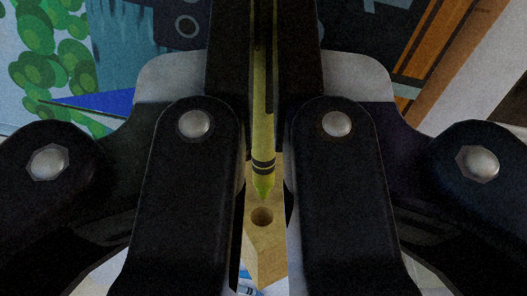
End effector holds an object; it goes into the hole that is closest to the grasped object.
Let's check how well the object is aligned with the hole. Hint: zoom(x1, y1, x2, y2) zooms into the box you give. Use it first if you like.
zoom(220, 120, 350, 250)
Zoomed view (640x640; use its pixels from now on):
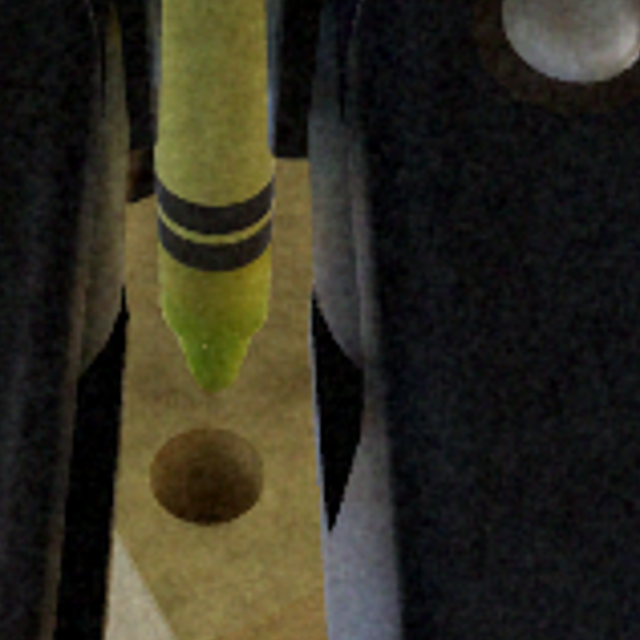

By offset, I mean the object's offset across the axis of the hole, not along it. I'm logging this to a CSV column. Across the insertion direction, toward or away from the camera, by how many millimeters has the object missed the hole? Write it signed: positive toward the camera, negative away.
-7

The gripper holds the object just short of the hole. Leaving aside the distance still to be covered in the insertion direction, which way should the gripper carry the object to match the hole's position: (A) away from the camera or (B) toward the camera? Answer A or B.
B

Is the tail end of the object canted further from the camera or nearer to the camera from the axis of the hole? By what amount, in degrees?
Nearer, 0.5°

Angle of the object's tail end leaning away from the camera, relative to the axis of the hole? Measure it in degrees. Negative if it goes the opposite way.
-0.5

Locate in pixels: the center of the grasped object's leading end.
[214, 381]

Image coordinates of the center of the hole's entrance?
[207, 475]

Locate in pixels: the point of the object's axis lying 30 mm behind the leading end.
[215, 98]

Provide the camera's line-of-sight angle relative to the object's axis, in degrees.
37.3°

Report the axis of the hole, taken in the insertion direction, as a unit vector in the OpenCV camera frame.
[0.00, 0.72, 0.70]

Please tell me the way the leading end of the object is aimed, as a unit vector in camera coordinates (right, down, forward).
[0.00, 0.71, 0.70]

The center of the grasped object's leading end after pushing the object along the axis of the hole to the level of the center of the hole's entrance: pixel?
[214, 399]
